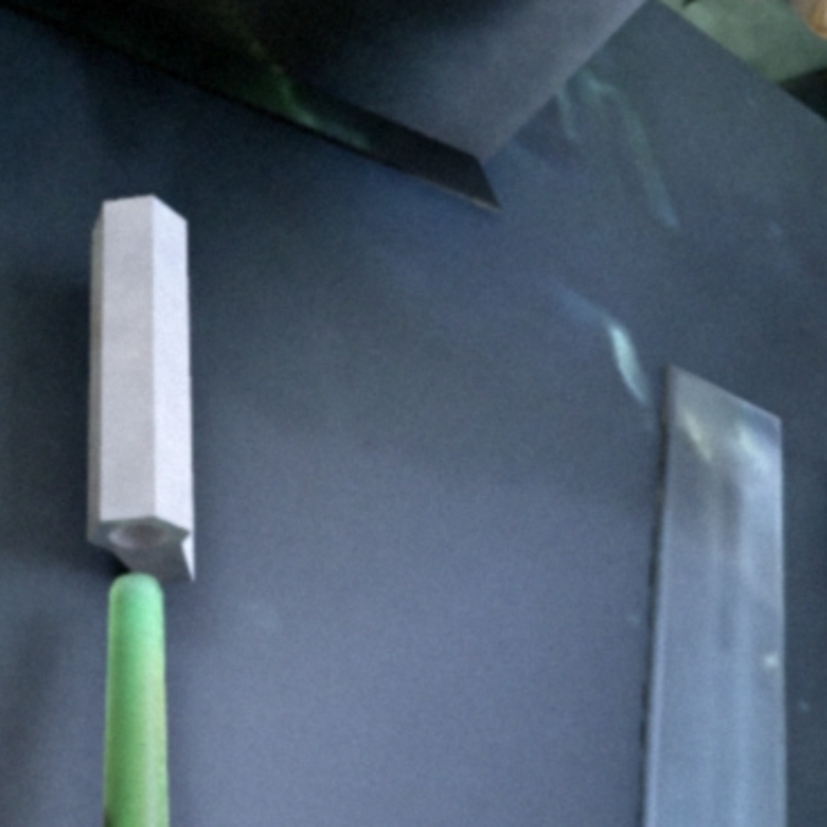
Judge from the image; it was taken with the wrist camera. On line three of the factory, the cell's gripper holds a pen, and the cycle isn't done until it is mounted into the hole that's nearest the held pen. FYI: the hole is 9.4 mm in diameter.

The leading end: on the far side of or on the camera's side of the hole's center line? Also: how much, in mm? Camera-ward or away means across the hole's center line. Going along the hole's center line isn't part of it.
far side, 3.2 mm
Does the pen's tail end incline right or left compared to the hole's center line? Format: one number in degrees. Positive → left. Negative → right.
0.3
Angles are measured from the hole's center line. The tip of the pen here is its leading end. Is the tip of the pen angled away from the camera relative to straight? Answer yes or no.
yes
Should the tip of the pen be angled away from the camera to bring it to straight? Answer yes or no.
no
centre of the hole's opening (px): x=139, y=537
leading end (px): x=136, y=581
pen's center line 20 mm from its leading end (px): x=135, y=700
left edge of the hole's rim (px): x=109, y=537
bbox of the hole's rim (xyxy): [109, 524, 170, 548]
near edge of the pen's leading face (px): x=136, y=568
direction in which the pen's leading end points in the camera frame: [-0.06, -0.86, 0.51]
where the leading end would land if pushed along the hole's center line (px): x=136, y=545
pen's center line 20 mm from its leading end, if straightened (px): x=136, y=708
